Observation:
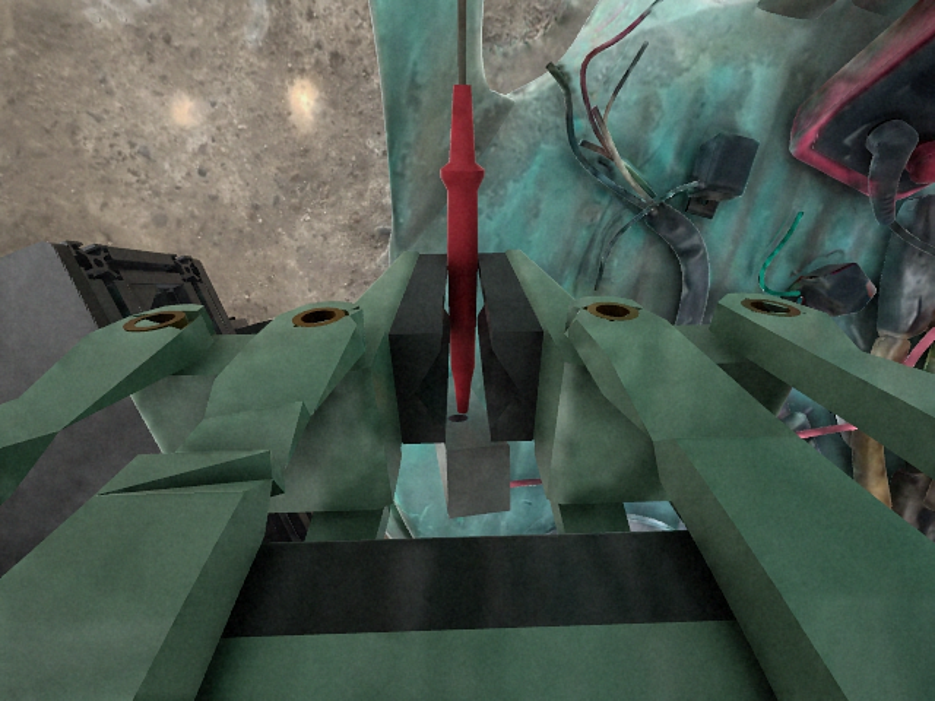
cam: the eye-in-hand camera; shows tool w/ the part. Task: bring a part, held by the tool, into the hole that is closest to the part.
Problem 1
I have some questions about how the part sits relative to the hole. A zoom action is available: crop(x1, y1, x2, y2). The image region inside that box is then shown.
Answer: crop(400, 320, 560, 480)
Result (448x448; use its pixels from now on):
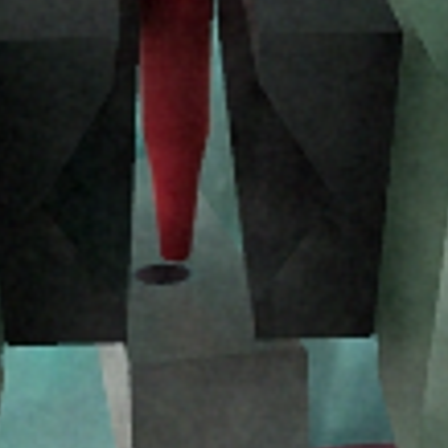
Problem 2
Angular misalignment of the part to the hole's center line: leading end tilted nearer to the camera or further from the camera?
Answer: Further
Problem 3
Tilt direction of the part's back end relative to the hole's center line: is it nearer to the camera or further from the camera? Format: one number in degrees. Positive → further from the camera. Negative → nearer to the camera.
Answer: -22
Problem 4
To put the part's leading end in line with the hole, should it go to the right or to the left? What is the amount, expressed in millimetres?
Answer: Left, 1.7 mm
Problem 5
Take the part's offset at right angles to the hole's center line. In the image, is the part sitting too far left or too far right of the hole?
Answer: Right
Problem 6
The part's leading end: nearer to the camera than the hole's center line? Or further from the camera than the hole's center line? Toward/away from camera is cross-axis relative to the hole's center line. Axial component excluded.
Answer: Nearer
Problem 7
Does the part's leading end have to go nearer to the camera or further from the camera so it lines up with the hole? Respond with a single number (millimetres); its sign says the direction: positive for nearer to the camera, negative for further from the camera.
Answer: -5.4
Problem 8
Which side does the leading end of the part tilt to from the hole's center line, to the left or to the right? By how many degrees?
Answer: Left, 1 deg
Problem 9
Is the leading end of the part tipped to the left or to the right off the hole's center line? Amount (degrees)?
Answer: Left, 1 deg
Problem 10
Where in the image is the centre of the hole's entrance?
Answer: (162, 274)
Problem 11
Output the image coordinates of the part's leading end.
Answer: (176, 251)
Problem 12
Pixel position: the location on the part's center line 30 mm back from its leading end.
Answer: (175, 33)
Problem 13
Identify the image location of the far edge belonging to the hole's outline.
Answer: (162, 264)
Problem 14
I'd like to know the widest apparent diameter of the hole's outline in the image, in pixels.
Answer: 59 px
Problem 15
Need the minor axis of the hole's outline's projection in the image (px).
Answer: 20 px
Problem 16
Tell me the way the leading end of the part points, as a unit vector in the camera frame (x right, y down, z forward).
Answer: [0.00, 0.85, 0.53]
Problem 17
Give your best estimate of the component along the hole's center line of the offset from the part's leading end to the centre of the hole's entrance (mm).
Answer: 4.7 mm
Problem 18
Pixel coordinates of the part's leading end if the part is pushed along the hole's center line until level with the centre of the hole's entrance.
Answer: (177, 289)
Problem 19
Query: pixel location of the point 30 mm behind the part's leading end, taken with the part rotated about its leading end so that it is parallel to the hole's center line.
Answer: (167, 3)
